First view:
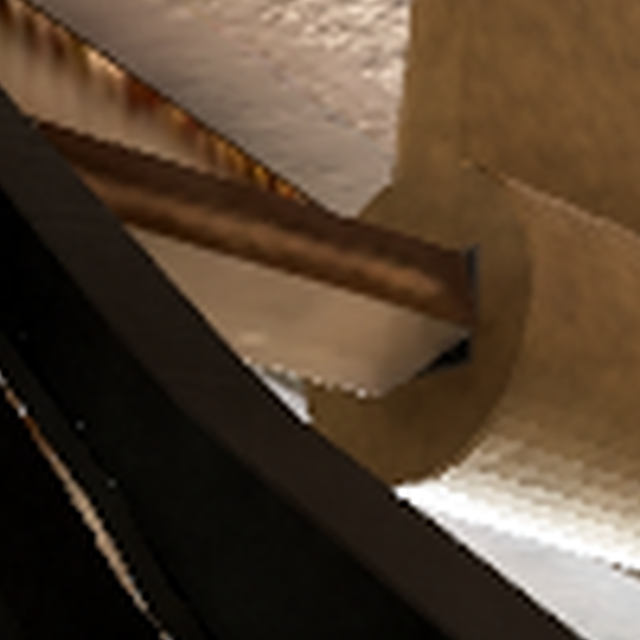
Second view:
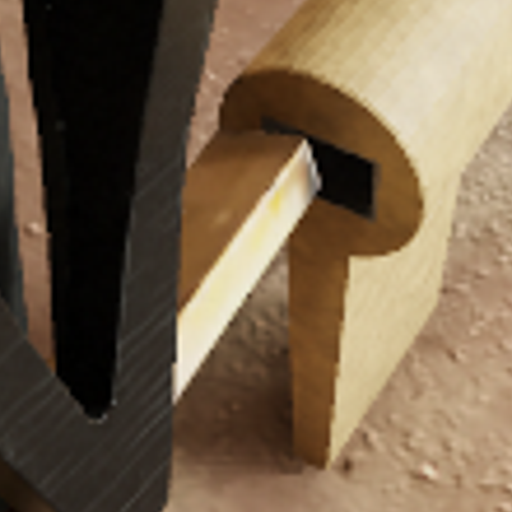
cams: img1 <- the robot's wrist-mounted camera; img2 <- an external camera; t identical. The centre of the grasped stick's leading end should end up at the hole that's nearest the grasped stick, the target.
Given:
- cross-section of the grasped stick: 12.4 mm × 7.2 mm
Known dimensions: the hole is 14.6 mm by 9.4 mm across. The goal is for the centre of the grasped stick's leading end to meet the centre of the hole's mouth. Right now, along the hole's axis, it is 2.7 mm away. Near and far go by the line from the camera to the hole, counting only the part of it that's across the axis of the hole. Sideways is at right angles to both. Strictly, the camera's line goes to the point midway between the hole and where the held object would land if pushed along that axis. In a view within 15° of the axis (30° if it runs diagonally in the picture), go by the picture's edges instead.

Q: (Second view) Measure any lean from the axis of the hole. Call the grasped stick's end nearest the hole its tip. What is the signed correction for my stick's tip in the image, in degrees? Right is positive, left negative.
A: 3°
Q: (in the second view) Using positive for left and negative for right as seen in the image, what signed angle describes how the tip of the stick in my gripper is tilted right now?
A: 3°
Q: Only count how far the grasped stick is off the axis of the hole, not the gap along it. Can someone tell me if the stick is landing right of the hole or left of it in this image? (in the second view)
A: It's landing left of it.
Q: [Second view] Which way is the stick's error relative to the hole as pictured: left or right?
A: Left
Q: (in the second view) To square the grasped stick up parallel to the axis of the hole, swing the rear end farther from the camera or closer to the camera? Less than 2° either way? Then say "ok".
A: Farther
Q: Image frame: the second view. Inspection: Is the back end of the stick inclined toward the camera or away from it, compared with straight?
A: The back end is inclined 3° toward the camera.
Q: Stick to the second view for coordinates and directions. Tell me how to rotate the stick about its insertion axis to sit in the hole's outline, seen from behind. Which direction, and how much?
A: Clockwise, 19 degrees
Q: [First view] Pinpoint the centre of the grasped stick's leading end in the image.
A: [426, 327]
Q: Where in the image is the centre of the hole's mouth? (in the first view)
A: [411, 319]
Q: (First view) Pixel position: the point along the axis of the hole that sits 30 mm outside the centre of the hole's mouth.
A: [126, 215]
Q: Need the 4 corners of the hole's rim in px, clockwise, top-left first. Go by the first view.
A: [358, 282], [475, 249], [468, 360], [348, 387]
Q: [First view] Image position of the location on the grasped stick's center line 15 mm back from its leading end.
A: [277, 284]
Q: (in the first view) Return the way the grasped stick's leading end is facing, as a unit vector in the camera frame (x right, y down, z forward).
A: [0.78, 0.34, 0.53]
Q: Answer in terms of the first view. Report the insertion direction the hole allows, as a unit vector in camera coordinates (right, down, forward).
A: [0.73, 0.38, 0.57]
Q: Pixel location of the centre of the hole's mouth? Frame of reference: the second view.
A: [319, 169]
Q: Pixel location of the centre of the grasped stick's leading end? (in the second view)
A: [271, 153]
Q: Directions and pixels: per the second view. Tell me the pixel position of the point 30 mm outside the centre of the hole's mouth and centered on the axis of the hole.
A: [187, 335]
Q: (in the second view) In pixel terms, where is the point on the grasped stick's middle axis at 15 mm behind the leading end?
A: [215, 234]
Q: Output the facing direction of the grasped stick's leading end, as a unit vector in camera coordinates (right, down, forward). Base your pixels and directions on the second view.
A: [0.31, -0.72, 0.62]
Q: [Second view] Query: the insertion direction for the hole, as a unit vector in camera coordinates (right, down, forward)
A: [0.39, -0.70, 0.60]
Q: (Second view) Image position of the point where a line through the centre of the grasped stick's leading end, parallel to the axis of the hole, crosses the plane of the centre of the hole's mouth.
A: [283, 140]
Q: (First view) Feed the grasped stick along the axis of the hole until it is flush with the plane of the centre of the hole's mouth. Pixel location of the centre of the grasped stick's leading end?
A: [450, 336]
